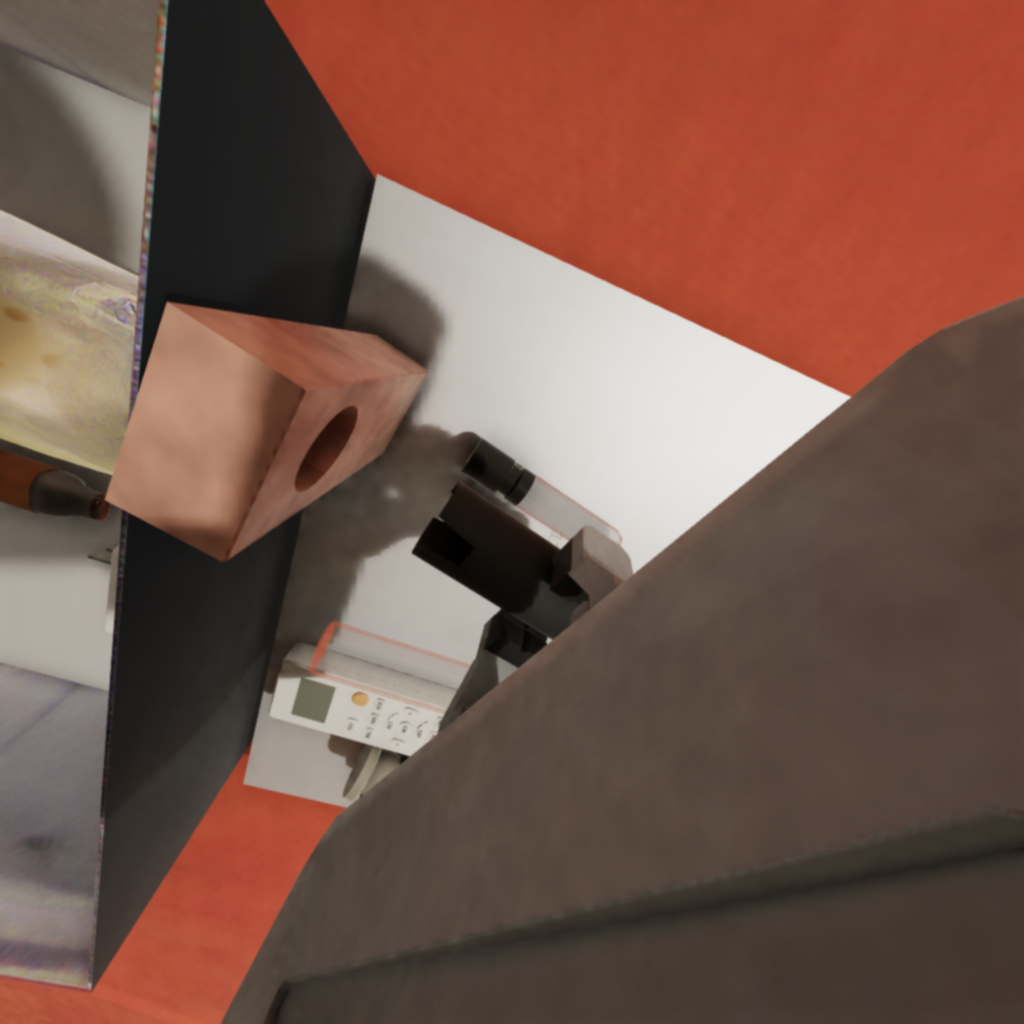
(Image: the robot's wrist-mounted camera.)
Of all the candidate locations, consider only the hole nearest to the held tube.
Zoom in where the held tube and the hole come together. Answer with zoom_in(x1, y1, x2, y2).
zoom_in(190, 320, 610, 740)
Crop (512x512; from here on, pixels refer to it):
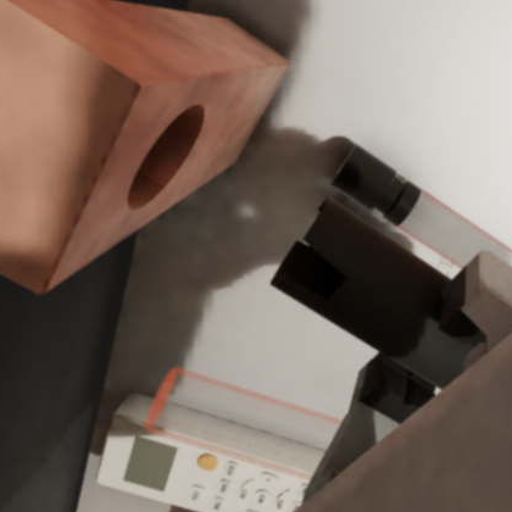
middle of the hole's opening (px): (168, 157)
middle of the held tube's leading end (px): (299, 239)
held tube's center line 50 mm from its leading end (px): (457, 341)
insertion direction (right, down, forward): [-0.83, -0.53, -0.19]
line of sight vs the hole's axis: 75 deg
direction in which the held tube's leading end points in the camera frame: [-0.81, -0.55, -0.19]
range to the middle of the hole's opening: 12.3 cm
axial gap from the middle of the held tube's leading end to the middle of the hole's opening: 3.49 cm
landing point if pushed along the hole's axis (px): (171, 161)
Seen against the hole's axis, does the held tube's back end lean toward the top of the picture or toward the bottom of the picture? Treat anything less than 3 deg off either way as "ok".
ok
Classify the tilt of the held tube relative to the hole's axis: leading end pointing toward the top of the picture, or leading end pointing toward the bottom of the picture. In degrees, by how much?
up, 1 deg
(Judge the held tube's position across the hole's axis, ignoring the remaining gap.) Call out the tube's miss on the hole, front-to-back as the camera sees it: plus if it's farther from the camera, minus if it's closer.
+4.2 mm
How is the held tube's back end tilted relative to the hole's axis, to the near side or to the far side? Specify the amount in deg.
far side, 1 deg
